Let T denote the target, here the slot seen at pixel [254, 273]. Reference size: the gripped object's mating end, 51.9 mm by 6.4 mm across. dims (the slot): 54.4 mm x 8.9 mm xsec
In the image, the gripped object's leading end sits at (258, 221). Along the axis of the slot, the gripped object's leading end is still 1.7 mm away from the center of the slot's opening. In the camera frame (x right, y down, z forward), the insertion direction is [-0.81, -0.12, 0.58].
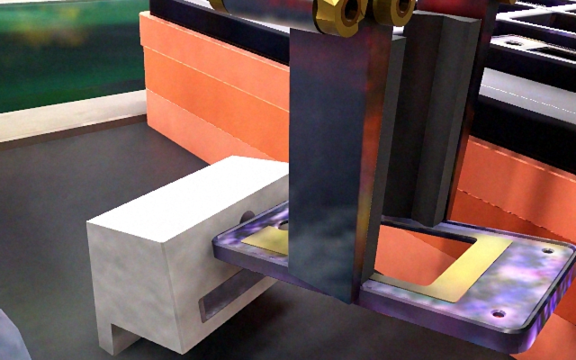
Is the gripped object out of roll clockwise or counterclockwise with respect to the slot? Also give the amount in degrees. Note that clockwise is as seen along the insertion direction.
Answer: clockwise, 1°

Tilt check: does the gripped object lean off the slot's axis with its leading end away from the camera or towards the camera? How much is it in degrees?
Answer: away, 4°

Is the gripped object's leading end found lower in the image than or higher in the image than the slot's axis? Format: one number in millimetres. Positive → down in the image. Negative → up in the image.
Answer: -18.8

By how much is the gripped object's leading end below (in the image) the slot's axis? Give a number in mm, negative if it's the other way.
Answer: -18.8

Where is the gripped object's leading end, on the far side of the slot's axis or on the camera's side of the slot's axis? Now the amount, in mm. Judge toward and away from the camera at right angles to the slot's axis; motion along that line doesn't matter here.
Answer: camera's side, 7.7 mm

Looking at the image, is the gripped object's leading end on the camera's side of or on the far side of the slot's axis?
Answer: camera's side

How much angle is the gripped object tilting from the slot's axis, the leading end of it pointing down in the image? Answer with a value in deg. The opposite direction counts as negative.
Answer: -1

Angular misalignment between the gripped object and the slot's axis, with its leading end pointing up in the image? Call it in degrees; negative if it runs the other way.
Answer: 1

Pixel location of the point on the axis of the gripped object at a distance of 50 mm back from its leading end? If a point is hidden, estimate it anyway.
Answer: (374, 250)

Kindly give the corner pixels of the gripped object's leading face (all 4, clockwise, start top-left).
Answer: (208, 238), (299, 193), (300, 208), (210, 255)

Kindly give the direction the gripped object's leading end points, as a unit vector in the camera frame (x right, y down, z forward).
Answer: [-0.76, -0.13, 0.64]

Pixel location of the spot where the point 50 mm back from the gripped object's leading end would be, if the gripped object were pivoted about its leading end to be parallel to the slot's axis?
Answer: (380, 248)

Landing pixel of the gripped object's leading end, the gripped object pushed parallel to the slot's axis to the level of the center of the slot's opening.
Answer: (254, 221)
